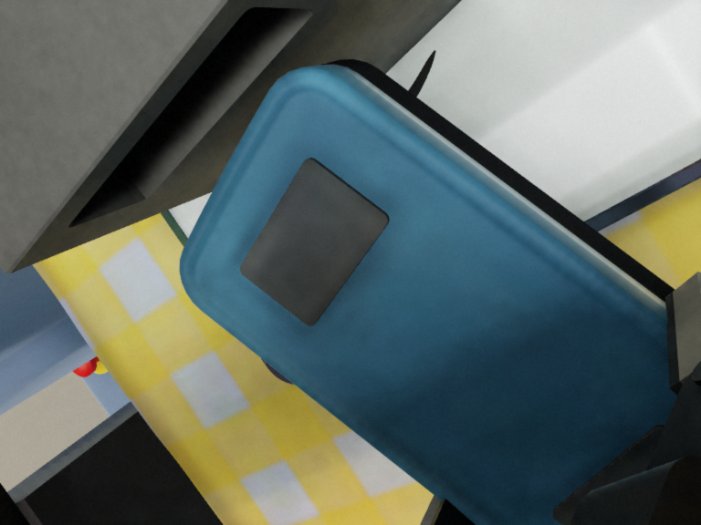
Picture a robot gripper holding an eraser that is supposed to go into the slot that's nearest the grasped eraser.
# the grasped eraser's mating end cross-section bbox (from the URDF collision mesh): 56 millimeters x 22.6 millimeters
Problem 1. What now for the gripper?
Tilt the eraser's rear end 13° left and 5° to the far side, pivoting on its leading end. Move the eraser 0.42 cm left and 1.19 cm to the near side. Then guide it straight in.
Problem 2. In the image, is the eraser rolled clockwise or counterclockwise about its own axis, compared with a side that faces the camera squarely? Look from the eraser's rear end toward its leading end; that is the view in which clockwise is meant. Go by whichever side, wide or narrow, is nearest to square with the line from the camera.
counterclockwise
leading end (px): (247, 161)
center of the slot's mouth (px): (187, 122)
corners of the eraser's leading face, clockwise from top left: (274, 69), (325, 58), (227, 228), (170, 263)
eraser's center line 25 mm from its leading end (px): (347, 239)
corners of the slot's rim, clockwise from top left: (248, 7), (319, 7), (147, 199), (65, 229)
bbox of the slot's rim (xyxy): [65, 7, 319, 229]
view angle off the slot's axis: 73°
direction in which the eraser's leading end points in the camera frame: [-0.79, -0.61, 0.07]
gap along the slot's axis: 0.95 cm
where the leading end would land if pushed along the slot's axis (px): (216, 123)
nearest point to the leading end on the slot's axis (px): (220, 164)
